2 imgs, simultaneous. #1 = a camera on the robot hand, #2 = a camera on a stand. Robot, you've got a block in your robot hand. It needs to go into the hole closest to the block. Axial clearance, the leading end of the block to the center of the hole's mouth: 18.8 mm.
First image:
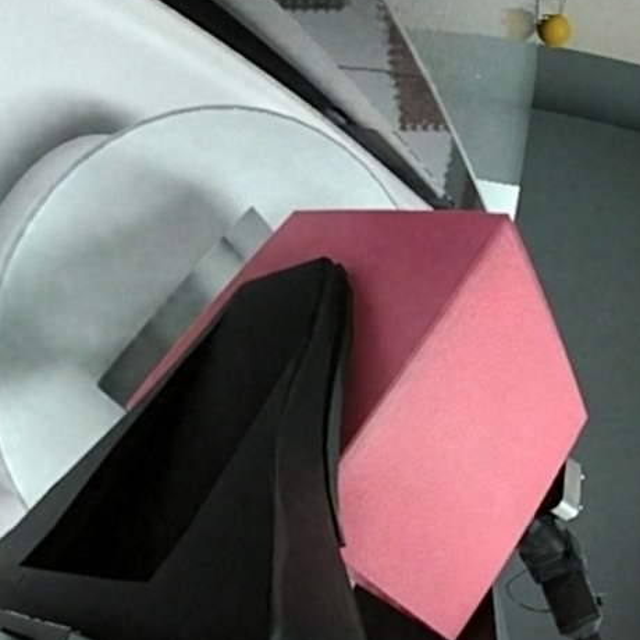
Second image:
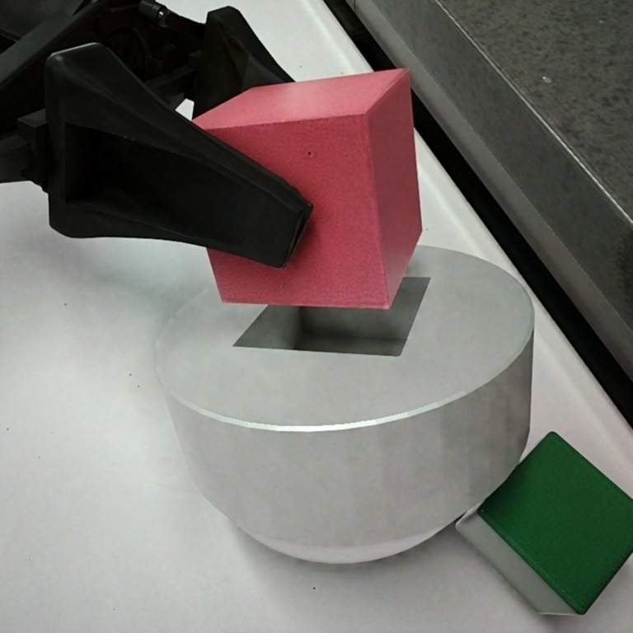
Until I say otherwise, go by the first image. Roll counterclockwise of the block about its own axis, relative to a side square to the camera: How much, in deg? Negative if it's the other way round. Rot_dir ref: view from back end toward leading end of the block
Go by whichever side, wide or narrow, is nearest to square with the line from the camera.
-23
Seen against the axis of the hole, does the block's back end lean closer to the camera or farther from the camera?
Farther
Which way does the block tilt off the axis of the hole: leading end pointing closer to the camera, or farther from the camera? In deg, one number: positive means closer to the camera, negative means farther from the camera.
4
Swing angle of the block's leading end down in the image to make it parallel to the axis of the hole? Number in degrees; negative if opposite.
1
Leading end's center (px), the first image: [286, 381]
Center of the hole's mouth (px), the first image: [250, 365]
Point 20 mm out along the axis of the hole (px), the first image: [290, 377]
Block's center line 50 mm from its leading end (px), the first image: [444, 436]
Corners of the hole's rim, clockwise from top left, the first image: [251, 204], [372, 351], [253, 513], [94, 385]
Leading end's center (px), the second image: [328, 265]
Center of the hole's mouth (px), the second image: [337, 309]
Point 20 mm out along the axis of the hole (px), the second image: [330, 262]
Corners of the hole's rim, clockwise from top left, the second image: [293, 275], [431, 277], [400, 357], [230, 346]
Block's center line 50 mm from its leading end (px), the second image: [305, 128]
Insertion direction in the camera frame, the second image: [0.14, 0.88, 0.46]
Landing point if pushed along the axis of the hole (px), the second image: [334, 310]
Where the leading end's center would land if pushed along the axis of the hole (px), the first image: [249, 369]
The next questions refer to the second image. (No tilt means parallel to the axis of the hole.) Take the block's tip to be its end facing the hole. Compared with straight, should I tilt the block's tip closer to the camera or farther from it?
Closer to the camera.
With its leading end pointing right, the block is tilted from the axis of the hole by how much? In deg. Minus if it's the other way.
1
